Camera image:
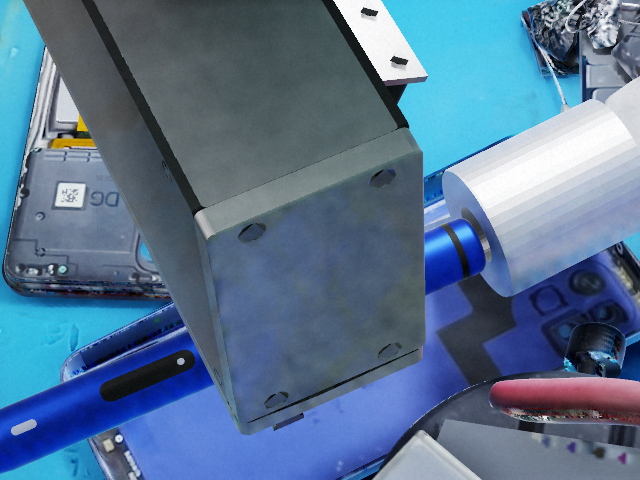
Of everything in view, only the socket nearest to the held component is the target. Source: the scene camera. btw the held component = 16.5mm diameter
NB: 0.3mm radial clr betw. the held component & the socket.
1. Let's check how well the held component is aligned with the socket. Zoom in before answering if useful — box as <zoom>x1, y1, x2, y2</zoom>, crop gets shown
<zoom>420, 160, 550, 290</zoom>
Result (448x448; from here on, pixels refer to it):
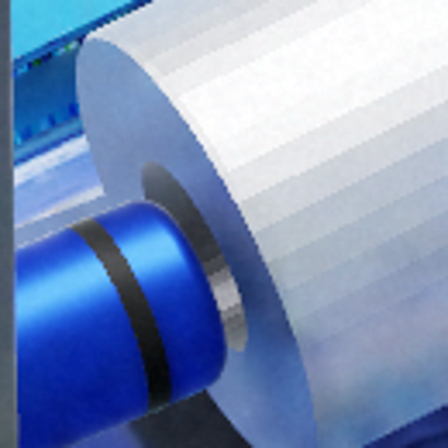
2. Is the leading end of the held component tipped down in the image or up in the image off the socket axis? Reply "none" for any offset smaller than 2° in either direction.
Down
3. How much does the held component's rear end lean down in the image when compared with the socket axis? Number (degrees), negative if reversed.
-4
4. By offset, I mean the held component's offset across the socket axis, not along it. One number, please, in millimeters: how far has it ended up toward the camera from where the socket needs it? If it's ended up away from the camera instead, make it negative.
+7.4 mm
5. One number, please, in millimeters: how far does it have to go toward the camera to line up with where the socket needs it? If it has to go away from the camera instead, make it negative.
-7.4 mm
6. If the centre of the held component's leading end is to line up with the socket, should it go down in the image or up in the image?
Up
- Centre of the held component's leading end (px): (190, 285)
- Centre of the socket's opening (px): (194, 255)
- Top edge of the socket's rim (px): (146, 161)
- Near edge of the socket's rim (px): (217, 243)
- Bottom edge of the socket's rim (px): (241, 350)
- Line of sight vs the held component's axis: 75°
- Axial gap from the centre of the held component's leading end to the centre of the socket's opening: 3.2 mm
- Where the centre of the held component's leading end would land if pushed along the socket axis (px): (225, 267)
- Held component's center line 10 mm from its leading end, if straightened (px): (82, 339)
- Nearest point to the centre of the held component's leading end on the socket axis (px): (159, 272)
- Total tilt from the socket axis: 4°
